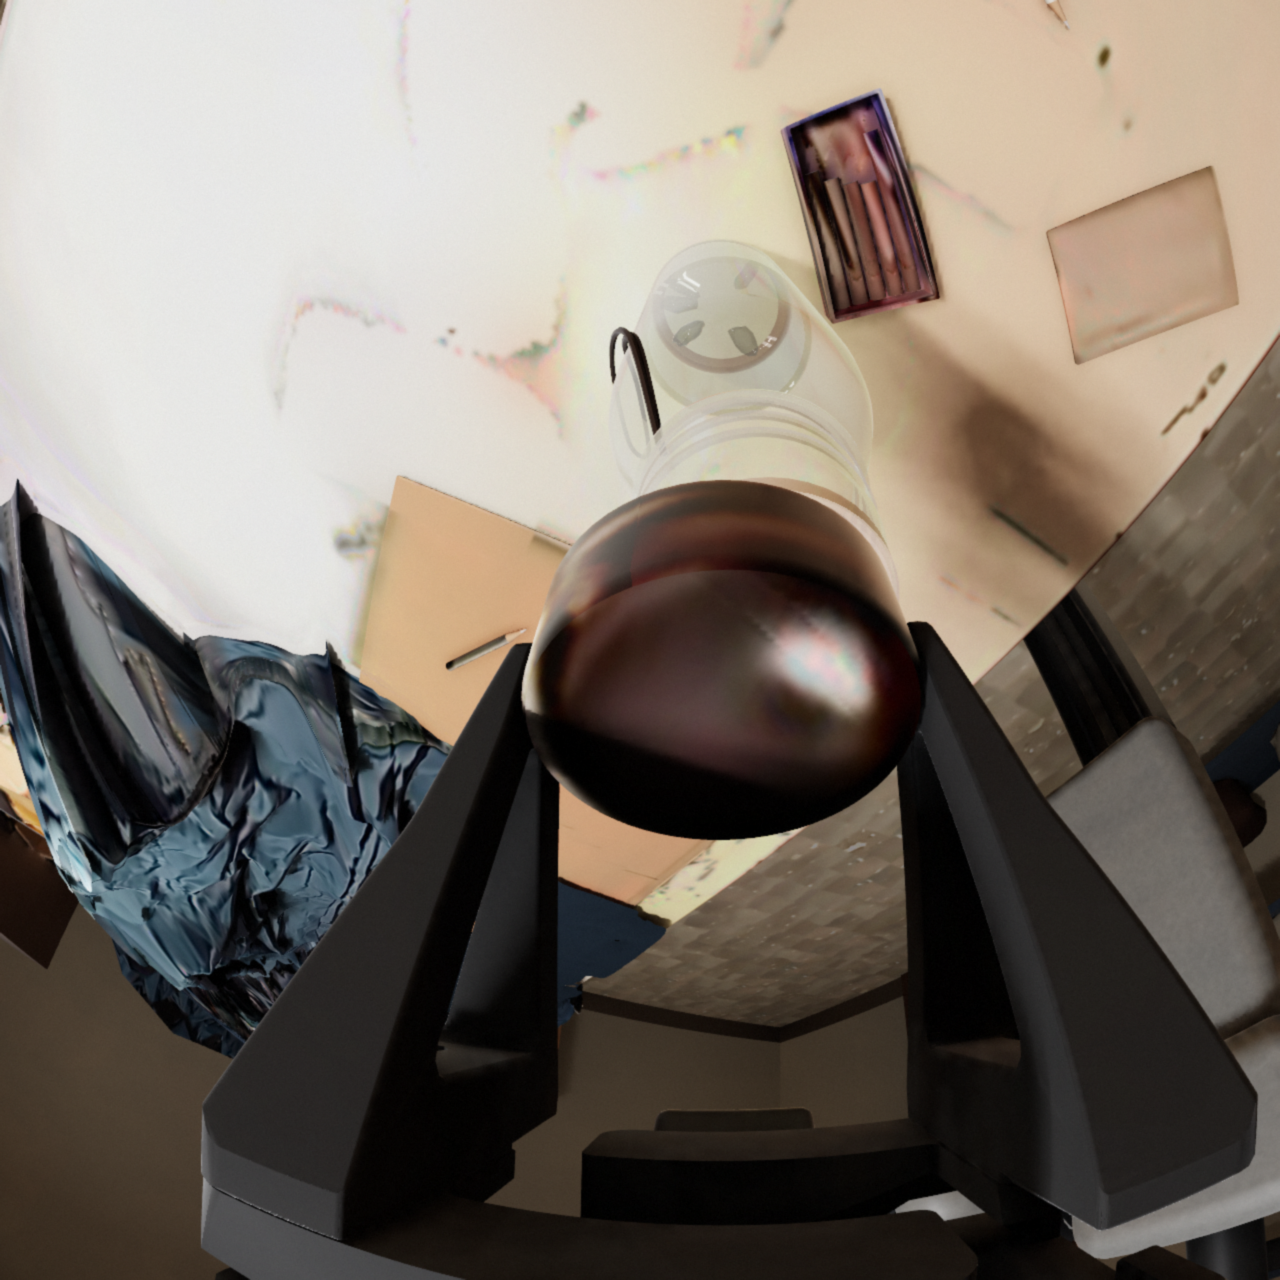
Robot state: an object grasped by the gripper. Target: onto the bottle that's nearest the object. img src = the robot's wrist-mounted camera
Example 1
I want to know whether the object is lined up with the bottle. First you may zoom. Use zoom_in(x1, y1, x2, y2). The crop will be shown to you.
zoom_in(440, 310, 1030, 900)
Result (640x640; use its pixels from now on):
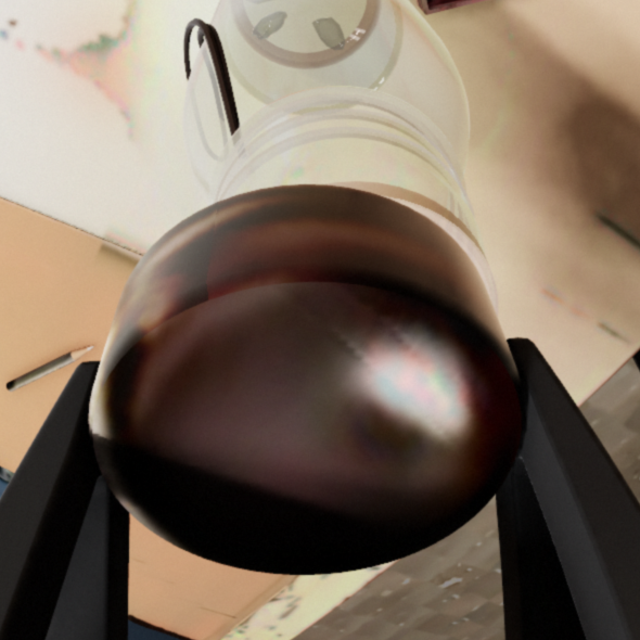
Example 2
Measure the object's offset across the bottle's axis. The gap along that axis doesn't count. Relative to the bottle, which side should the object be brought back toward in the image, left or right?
Right
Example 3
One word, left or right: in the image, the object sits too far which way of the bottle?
left
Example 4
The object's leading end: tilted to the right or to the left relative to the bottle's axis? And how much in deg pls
Left, 1°
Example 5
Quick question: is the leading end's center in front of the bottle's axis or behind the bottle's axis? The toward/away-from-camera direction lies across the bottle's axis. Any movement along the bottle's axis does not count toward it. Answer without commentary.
In front
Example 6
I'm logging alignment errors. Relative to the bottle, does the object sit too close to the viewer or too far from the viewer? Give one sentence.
It sits too close to the viewer.
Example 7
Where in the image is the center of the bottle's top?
(353, 329)
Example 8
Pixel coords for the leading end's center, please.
(304, 353)
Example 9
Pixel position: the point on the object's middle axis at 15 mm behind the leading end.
(307, 431)
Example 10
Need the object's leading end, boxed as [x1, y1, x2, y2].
[115, 180, 490, 476]
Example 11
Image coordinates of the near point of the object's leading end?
(285, 181)
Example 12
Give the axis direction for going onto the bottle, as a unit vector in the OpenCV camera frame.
[0.08, -0.65, 0.75]
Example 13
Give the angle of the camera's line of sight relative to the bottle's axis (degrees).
39°
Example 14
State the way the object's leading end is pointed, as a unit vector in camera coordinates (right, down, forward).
[0.07, -0.65, 0.75]
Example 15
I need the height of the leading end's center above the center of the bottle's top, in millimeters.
9.7 mm
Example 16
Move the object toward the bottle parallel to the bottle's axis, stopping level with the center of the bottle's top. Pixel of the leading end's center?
(303, 312)
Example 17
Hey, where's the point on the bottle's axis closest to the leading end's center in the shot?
(357, 371)
